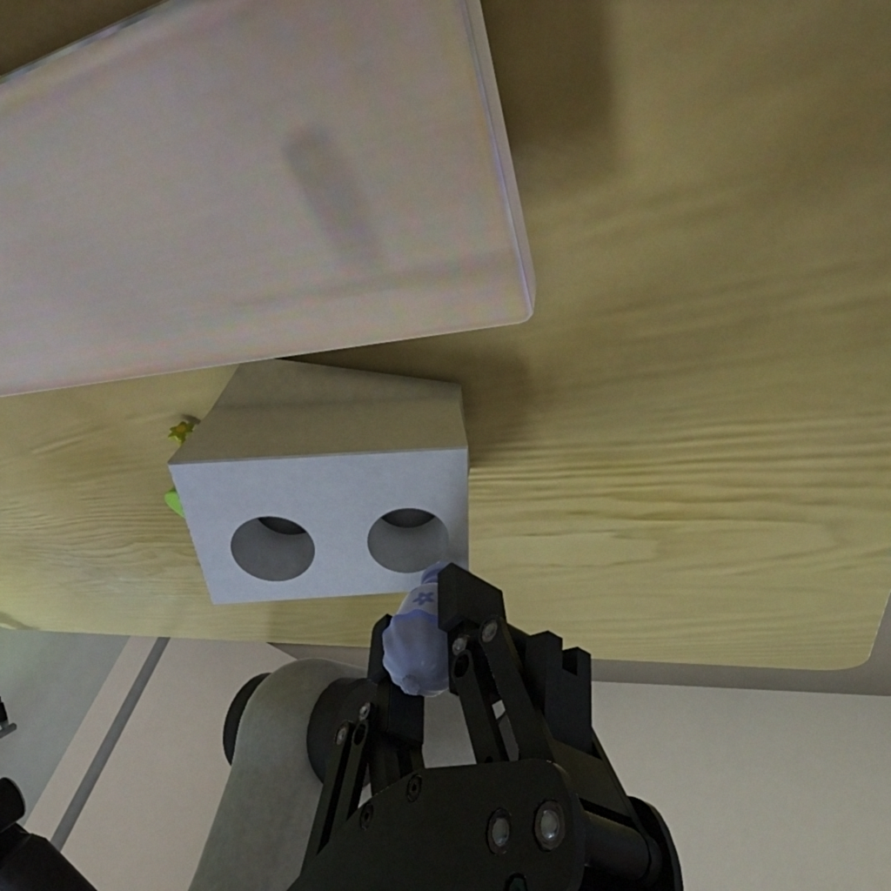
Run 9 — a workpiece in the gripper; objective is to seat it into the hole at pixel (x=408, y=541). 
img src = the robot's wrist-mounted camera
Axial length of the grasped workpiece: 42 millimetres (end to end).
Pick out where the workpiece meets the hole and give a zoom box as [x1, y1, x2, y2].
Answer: [300, 470, 620, 790]
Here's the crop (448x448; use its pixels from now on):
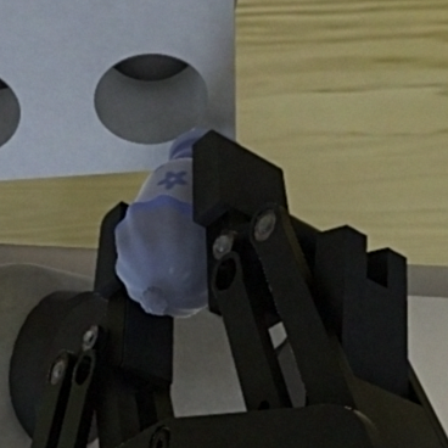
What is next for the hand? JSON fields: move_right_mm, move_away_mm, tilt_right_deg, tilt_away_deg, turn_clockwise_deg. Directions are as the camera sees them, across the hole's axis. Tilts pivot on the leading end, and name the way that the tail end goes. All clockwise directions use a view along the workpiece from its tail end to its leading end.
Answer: {"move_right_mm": -12.8, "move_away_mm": -10.2, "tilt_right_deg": 19, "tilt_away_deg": 7, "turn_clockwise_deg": 0}
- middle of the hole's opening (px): (151, 100)
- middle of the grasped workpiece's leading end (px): (210, 165)
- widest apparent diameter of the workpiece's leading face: 89 px
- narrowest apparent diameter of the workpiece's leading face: 70 px
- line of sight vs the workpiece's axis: 39°
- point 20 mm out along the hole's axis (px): (151, 161)
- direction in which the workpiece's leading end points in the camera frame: [0.26, -0.35, 0.90]
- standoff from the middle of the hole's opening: 11.7 mm
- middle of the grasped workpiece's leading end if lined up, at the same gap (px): (151, 134)
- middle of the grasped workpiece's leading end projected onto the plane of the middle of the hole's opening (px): (207, 131)
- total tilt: 20°
